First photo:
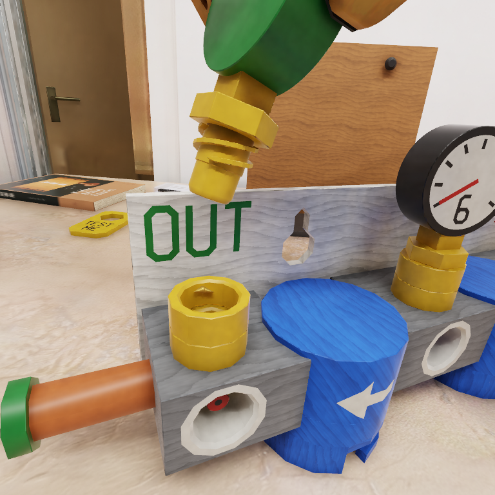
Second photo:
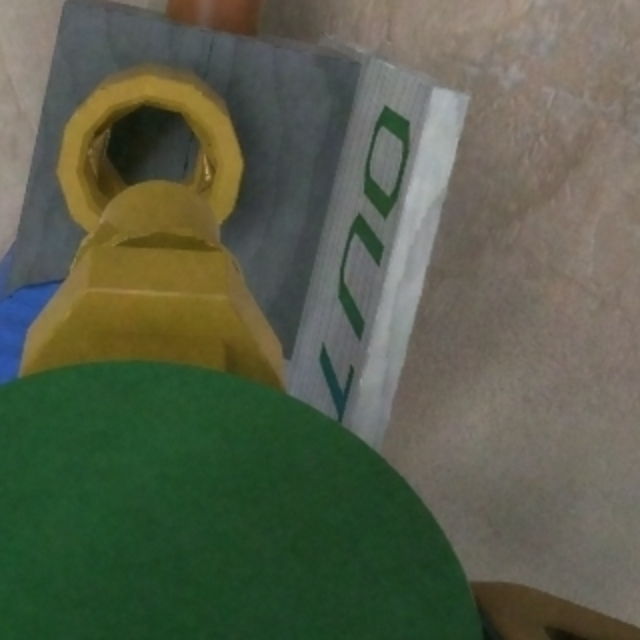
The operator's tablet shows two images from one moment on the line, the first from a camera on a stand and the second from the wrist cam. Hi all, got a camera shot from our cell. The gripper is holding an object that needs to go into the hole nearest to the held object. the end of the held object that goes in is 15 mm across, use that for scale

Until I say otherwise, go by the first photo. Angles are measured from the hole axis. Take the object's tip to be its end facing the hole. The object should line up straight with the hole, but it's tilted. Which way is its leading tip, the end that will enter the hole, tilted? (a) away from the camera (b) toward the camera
b
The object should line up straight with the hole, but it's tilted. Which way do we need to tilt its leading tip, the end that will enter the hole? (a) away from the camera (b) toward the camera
a
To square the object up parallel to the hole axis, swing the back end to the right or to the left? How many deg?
left, 18.4 deg
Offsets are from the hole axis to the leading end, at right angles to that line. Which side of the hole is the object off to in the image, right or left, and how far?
Left, 1 mm
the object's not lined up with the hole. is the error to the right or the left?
to the left
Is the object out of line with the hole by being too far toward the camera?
No
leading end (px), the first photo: (208, 197)
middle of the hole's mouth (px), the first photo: (209, 294)
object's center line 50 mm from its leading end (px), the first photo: (262, 40)
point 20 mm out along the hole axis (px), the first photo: (210, 243)
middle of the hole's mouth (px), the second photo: (149, 168)
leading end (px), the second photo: (159, 223)
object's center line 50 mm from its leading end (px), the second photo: (143, 562)
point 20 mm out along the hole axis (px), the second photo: (145, 195)
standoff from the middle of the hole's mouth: 35 mm
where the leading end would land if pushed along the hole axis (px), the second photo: (163, 170)
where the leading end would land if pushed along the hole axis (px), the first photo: (207, 291)
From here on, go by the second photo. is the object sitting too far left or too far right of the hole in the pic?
too far right
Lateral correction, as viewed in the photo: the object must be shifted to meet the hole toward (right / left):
Left
